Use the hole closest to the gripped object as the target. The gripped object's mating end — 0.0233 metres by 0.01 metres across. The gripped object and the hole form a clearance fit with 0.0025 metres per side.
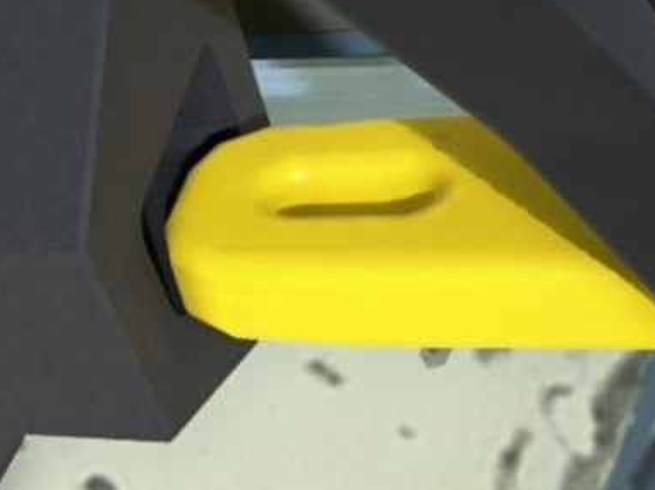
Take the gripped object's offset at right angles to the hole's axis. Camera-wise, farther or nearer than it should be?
Nearer
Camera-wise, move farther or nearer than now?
Farther
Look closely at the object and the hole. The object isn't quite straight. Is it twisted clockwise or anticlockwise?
clockwise
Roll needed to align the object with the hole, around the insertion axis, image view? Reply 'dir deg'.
ccw 5
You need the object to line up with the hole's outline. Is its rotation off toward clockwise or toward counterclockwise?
It's off toward clockwise.
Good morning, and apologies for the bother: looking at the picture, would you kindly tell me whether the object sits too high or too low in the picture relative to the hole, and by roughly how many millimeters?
Too low, by 5.2 mm
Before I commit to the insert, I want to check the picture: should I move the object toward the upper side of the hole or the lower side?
Move it toward the upper side in the picture.
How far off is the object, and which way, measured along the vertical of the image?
5.2 mm toward the bottom
